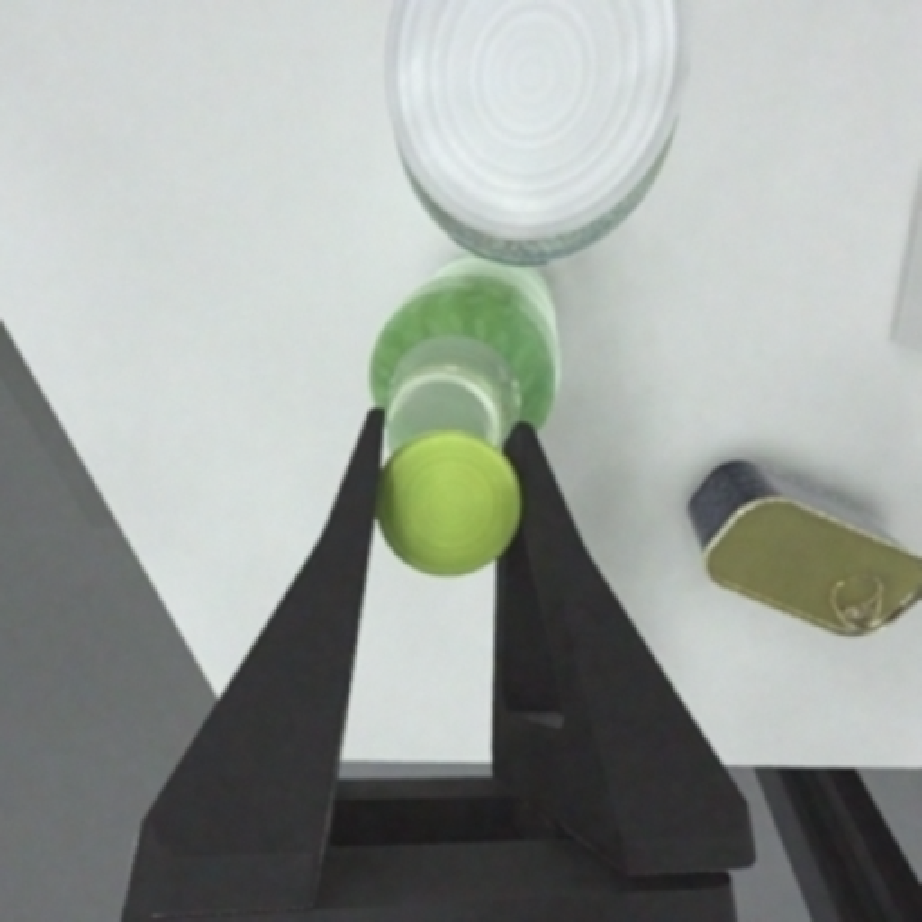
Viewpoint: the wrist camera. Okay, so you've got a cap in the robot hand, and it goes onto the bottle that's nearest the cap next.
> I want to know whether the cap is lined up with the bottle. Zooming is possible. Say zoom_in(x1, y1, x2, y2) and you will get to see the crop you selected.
zoom_in(330, 320, 600, 590)
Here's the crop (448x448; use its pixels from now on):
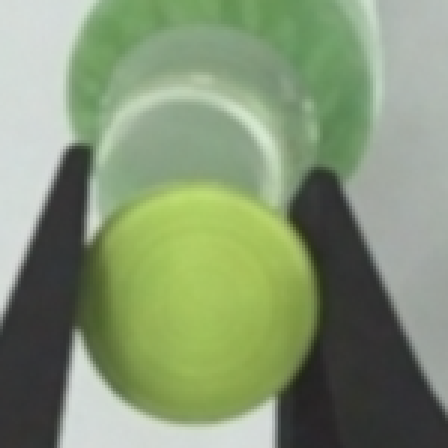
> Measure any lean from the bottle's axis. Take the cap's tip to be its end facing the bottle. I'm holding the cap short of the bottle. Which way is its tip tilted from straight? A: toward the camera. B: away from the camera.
B
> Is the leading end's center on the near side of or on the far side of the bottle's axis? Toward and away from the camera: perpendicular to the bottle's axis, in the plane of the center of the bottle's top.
far side
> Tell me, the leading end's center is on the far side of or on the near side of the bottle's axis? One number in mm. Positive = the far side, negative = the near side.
2.5
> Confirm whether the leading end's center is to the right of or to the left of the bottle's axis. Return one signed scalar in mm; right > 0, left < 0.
5.9
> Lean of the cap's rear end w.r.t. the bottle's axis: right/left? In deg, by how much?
6° right
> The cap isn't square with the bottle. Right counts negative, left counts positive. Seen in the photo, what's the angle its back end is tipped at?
-6°
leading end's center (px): (189, 296)
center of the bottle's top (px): (176, 204)
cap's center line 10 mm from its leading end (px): (199, 303)
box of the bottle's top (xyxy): [93, 123, 260, 277]
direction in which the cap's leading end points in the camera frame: [-0.15, -0.01, 0.99]
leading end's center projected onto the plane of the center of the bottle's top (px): (209, 230)
